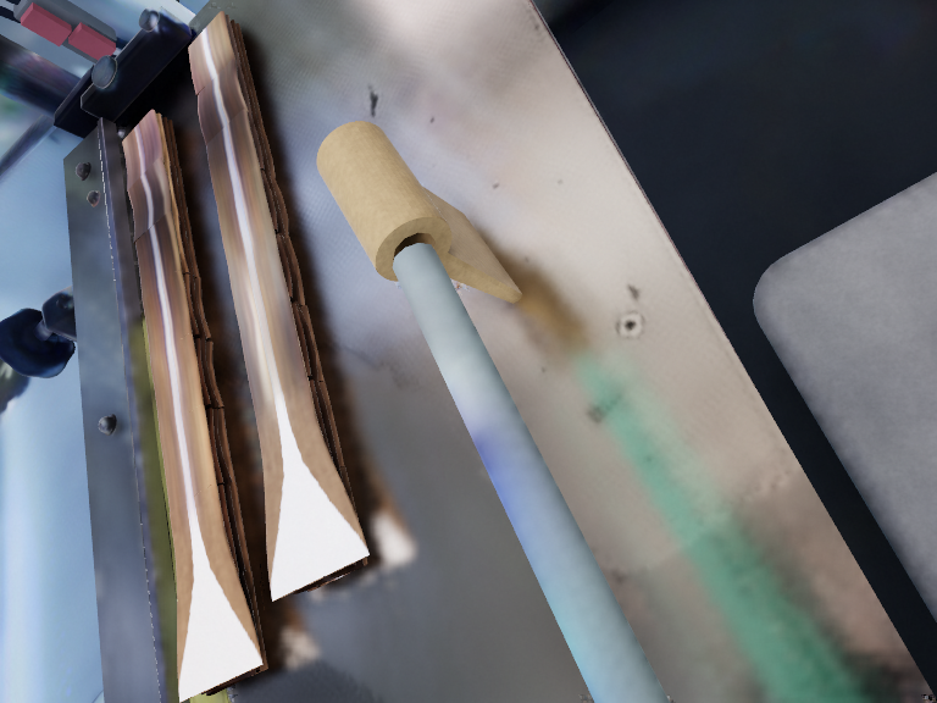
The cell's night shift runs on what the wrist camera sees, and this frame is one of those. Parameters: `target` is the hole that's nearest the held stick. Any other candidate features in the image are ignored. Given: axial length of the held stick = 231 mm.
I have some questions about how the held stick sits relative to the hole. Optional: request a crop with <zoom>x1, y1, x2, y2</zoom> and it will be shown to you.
<zoom>280, 140, 560, 420</zoom>
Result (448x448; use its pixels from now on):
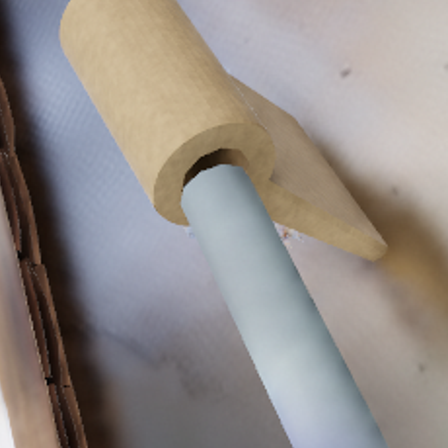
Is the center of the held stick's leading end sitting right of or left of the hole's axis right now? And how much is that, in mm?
Left, 1.4 mm
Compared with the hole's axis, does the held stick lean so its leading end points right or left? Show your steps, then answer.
Leading end at [215, 191]
30 mm back along its center line: [281, 326]
If it were straight, that would be at [295, 317]
The difference has a component of 16.3 px left
At about 6.3 px/mm, that's 16.3 / 6.3 = 2.6 mm
Its back end leans asin(2.6 / 30) = 5° that way, so its leading end points right
Final answer: Right
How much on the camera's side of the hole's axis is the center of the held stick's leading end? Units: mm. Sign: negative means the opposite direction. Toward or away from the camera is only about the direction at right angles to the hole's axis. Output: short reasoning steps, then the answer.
Leading end at [215, 191], hole at [215, 176]
Gap along the axis ≈ 9.0 mm
Pushed straight in, it lands at [194, 157]
Its miss has a component of 27.9 px closer to the camera
Scale that way ≈ 3.65 px/mm
Offset = 27.9 / 3.65 = 7.6 mm
Final answer: +7.6
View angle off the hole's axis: 51 deg
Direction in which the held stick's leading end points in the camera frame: [-0.39, -0.78, 0.49]
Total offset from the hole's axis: 7.8 mm
